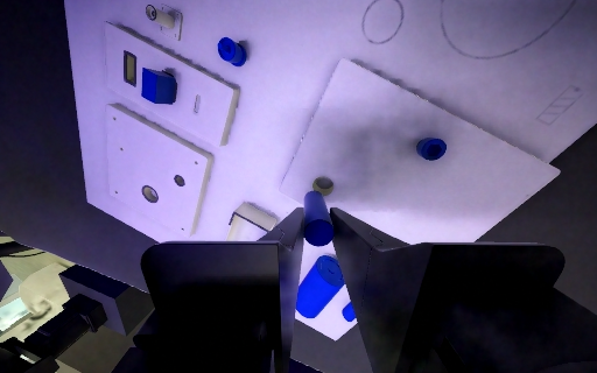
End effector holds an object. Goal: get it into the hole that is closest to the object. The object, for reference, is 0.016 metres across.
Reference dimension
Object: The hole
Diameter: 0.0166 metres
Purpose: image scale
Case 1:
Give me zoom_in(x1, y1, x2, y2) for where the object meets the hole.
zoom_in(240, 150, 360, 270)
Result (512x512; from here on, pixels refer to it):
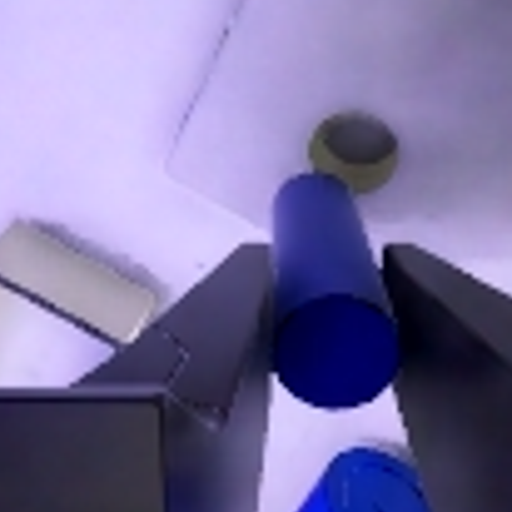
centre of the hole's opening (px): [353, 153]
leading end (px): [313, 212]
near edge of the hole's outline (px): [365, 113]
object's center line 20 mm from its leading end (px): [320, 256]
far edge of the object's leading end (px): [303, 251]
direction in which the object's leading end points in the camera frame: [0.03, -0.28, 0.96]
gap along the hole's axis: 8.8 mm
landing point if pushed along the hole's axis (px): [320, 192]
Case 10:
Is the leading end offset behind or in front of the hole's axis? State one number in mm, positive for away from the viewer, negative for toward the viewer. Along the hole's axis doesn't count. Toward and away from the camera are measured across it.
9.6
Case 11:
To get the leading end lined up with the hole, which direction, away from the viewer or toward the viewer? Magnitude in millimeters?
9.6 mm toward
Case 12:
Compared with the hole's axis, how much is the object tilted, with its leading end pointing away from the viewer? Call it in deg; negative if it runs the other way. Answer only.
9
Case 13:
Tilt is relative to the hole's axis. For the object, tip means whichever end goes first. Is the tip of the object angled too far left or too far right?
Too far left
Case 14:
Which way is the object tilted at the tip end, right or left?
Left
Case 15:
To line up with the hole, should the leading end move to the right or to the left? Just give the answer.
right
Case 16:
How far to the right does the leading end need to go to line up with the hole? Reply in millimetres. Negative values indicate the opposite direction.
3.8
